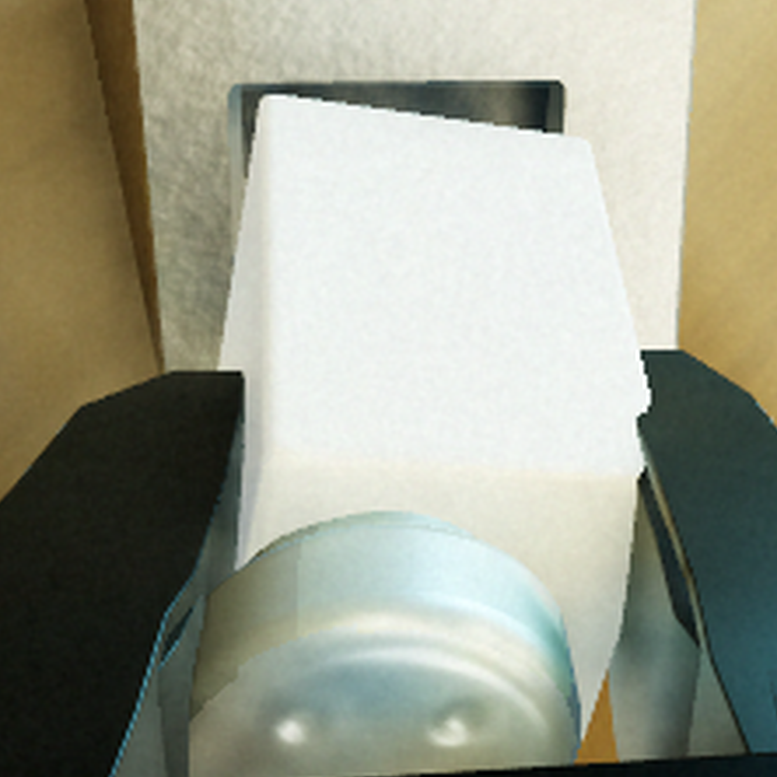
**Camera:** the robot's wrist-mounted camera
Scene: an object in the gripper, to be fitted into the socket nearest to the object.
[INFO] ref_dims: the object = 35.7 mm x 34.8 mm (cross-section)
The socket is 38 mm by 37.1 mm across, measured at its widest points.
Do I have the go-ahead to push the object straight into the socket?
No. Tilt the object's tail end 8 degrees toward the camera, pivoting on its leading end. Turn it 10 degrees counterclockwise, as seen from its tail end. Then slide it straight in.
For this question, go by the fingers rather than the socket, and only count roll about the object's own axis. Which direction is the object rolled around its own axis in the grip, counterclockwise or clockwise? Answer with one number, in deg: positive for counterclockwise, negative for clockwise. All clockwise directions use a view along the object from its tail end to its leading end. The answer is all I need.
-9
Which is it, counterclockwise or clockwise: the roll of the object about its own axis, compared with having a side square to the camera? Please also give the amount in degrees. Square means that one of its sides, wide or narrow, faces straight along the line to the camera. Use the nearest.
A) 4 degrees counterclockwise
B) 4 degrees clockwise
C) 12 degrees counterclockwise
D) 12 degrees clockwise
D
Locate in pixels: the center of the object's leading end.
x=401, y=255
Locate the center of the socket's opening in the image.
x=399, y=238
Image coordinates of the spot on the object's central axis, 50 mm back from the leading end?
x=422, y=584
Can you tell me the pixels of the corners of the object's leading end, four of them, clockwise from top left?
x=253, y=87, x=590, y=135, x=526, y=397, x=218, y=371
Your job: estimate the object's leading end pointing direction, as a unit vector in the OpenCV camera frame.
[-0.18, -0.44, 0.88]
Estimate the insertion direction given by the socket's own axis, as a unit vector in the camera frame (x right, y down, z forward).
[-0.18, -0.31, 0.93]
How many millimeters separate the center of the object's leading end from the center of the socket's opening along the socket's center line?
5.8 mm
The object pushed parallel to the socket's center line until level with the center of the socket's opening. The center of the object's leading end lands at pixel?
x=400, y=236
